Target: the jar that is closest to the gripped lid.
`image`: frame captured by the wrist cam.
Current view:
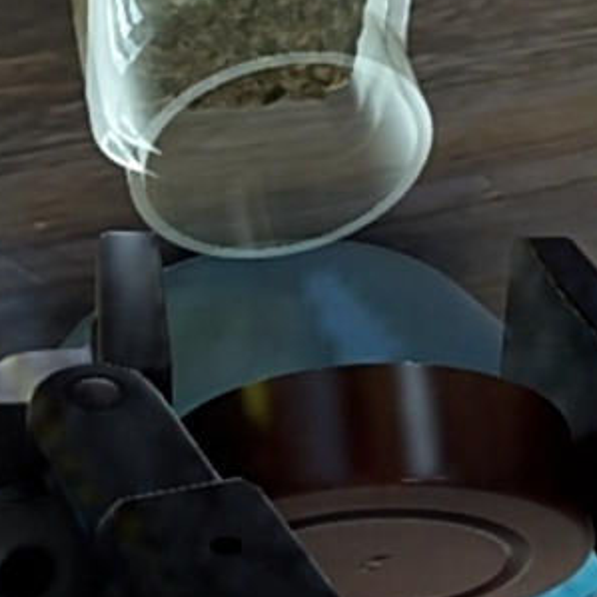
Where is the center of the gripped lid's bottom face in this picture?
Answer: (359, 454)
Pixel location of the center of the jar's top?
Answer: (280, 162)
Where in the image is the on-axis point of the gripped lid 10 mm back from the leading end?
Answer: (370, 544)
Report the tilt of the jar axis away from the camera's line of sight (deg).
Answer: 50°
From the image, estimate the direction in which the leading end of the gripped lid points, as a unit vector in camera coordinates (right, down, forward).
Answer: [0.01, -0.79, 0.62]
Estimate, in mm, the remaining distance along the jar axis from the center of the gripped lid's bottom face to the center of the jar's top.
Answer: 37.7 mm
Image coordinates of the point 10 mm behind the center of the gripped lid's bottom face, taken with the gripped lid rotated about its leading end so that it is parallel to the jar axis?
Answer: (383, 539)
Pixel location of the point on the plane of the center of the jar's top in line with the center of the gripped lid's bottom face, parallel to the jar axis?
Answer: (285, 193)
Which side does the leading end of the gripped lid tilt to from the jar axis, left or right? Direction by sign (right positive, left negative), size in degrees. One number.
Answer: 9
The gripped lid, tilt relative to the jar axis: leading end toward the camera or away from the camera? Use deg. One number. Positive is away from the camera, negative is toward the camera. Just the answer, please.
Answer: -4
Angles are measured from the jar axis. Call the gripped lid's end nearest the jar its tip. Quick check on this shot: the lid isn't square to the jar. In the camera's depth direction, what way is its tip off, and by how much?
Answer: Toward the camera, 4°
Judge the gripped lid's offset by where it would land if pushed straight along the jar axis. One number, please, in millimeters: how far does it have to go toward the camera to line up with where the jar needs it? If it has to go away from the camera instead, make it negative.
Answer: +6.1 mm
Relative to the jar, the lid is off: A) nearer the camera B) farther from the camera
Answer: B
